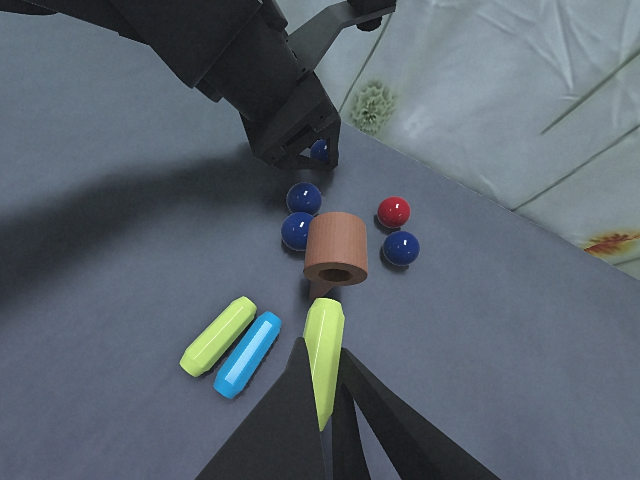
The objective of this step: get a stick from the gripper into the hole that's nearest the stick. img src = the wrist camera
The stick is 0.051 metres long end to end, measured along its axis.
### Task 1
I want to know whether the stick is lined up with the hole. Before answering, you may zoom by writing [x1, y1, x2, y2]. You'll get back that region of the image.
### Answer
[260, 240, 440, 420]
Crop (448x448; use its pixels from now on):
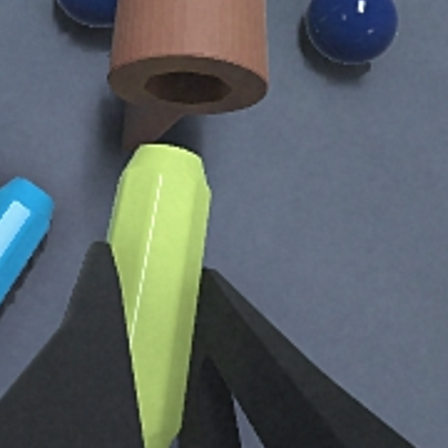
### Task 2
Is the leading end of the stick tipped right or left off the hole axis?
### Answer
Right
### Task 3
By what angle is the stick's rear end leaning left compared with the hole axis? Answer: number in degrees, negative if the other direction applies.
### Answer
+6.6
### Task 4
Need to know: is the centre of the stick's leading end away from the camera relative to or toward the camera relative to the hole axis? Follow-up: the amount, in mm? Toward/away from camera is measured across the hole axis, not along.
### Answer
3 mm toward
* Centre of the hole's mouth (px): (187, 88)
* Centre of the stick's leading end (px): (169, 153)
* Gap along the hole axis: 16 mm
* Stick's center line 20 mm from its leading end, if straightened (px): (164, 257)
